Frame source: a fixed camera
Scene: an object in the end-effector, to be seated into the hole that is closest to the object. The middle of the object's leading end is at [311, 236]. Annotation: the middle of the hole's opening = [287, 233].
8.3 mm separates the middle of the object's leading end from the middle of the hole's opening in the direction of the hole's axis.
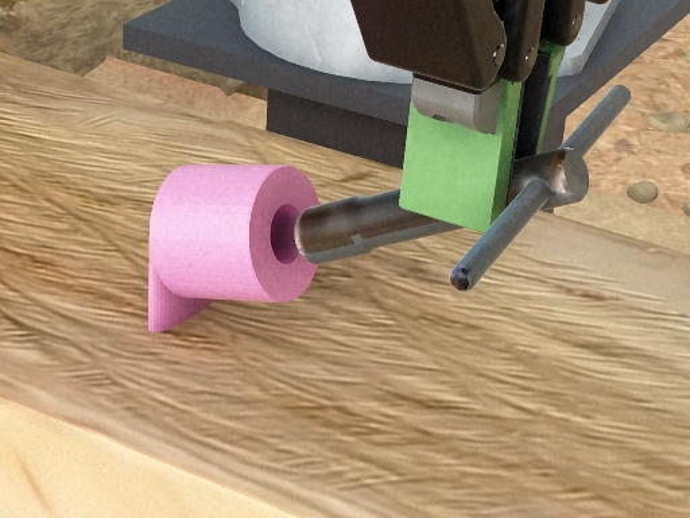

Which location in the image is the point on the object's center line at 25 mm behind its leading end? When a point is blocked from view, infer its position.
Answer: [391, 217]
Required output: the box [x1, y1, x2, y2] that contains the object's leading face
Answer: [292, 208, 329, 265]
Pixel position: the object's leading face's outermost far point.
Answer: [328, 236]
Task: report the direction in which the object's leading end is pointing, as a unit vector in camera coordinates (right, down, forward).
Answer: [-0.79, 0.18, 0.59]
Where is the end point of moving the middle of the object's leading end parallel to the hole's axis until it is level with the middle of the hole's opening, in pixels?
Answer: [283, 236]
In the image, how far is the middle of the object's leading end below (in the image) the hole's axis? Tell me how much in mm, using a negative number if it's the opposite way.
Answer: +1
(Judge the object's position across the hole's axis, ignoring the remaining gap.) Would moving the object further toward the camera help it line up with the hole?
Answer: No
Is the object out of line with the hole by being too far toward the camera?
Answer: Yes
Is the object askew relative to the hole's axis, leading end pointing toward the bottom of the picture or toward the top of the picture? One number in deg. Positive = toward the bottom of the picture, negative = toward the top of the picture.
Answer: +12
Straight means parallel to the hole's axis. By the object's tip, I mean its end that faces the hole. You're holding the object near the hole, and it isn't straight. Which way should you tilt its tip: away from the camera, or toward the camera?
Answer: toward
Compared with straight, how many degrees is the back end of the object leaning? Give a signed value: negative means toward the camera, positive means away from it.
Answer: -6°
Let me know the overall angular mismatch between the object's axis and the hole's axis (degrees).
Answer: 13 degrees
